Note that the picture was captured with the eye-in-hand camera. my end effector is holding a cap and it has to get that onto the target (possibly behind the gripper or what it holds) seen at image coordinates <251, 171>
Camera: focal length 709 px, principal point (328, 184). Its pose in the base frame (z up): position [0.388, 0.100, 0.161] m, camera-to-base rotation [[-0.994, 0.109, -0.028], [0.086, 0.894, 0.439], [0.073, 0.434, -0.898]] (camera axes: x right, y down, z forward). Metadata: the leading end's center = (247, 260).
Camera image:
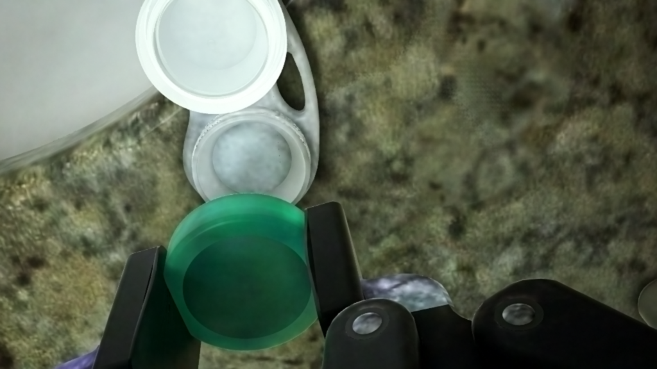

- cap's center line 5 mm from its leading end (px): (247, 276)
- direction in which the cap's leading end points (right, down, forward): [-0.10, -0.48, 0.87]
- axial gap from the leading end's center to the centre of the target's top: 28.2 mm
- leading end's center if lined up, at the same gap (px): (248, 232)
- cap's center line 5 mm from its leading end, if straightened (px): (246, 275)
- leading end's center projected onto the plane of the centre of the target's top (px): (251, 196)
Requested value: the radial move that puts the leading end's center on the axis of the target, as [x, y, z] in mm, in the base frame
[-1.0, -6.3, 0.0]
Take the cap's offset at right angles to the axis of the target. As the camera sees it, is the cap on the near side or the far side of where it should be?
the far side
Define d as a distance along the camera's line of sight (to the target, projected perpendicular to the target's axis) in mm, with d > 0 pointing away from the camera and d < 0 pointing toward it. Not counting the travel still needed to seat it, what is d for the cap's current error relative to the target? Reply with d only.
6.3
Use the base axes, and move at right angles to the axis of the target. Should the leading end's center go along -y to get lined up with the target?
yes
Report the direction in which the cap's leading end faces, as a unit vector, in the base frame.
[0.03, -0.05, -1.00]
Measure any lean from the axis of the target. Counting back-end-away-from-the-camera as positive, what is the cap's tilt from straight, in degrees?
3 degrees
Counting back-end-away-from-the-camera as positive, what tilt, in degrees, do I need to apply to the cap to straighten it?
-3 degrees
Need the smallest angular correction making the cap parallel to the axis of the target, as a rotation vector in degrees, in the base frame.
[3, 2, 0]
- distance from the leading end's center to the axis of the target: 6.4 mm
